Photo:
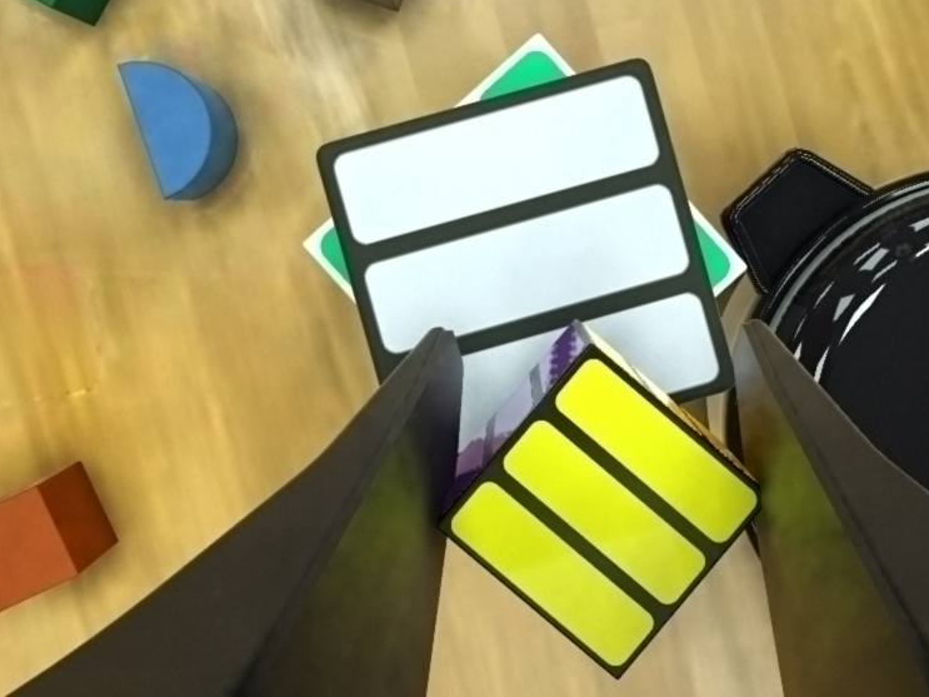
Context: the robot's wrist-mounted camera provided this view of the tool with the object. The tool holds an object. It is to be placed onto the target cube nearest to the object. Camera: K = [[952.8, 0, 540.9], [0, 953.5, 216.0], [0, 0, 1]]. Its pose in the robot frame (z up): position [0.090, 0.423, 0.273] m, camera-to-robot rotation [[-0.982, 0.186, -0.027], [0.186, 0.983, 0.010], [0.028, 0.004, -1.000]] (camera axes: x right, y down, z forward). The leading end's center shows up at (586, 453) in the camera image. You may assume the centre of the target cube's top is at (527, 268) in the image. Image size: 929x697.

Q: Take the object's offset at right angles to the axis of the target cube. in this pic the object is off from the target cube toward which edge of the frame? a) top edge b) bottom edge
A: b
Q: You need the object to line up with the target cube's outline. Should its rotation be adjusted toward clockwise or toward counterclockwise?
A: It should be adjusted toward clockwise.
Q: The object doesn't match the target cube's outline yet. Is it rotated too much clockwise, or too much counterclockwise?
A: It's rotated too much counterclockwise.
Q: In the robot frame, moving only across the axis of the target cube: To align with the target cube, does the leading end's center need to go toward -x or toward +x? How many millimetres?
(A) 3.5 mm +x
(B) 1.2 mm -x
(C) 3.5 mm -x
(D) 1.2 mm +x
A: A
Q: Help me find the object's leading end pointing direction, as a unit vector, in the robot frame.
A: [0.00, 0.01, -1.00]
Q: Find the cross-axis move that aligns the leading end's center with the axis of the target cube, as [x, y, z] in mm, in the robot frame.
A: [3.5, -28.0, 0.0]
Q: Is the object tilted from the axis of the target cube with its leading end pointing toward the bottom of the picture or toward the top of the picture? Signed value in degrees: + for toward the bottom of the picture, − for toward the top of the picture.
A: 0
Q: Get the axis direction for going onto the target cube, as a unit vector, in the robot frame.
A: [0.00, 0.00, -1.00]
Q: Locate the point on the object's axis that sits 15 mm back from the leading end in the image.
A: (594, 480)
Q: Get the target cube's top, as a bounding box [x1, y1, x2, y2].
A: [311, 54, 740, 483]
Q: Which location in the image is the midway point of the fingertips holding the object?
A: (587, 341)
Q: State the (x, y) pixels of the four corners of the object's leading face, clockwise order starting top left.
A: (575, 316), (721, 441), (597, 589), (449, 464)
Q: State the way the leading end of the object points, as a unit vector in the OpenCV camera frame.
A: [-0.03, 0.00, 1.00]
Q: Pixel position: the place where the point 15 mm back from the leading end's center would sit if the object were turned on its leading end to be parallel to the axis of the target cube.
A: (594, 481)
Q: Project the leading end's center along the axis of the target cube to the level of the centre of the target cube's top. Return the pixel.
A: (582, 439)
